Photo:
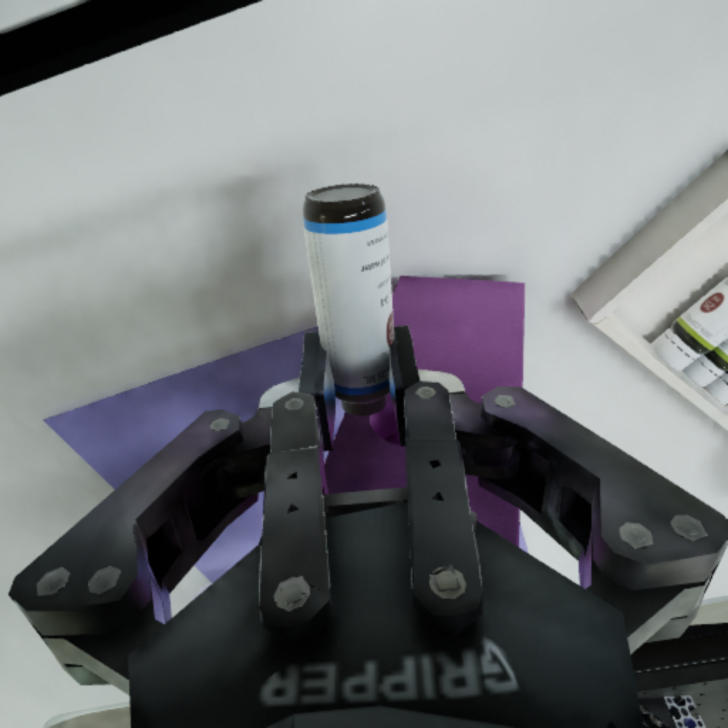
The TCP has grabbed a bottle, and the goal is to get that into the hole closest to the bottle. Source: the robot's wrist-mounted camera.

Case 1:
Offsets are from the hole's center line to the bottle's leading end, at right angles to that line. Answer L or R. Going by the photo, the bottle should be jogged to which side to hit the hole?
R
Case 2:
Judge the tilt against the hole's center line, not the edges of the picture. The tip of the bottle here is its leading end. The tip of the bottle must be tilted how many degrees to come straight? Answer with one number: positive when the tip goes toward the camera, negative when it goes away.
-6.5°
